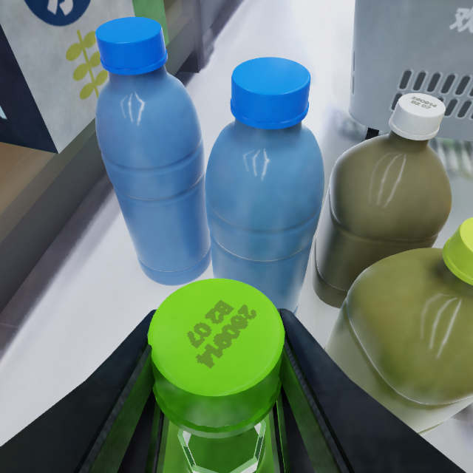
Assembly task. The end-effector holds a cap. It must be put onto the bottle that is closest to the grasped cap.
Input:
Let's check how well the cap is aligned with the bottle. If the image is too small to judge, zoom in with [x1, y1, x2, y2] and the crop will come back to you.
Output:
[100, 223, 350, 473]
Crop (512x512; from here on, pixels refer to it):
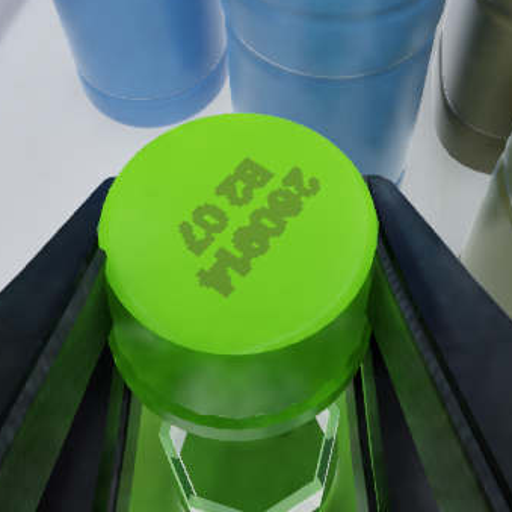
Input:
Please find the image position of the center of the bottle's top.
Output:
(249, 422)
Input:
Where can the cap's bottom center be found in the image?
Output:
(240, 299)
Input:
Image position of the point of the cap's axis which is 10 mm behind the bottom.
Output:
(239, 255)
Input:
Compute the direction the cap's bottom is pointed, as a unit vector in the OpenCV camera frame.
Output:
[-0.02, 0.73, 0.68]
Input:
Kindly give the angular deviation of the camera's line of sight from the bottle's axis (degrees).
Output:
14
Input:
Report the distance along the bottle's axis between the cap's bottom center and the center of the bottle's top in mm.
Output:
Can't tell exactly when looking along the axis: roughly 18 to 31 mm. A look from the side would help.
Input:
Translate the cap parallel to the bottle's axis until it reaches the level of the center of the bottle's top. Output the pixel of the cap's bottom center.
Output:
(249, 367)
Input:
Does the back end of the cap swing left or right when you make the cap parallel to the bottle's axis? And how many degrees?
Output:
3° left
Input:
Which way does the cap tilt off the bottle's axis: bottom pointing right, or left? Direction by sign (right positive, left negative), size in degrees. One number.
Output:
-3
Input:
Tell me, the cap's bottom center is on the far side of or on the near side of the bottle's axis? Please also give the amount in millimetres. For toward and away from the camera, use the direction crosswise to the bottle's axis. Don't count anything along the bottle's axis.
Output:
7.5 mm to the far side
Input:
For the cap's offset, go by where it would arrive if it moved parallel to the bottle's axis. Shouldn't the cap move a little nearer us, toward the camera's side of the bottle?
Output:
Yes
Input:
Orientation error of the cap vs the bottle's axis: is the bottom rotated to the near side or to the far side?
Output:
near side
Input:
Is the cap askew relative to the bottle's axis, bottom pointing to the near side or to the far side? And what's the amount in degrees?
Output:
6° to the near side
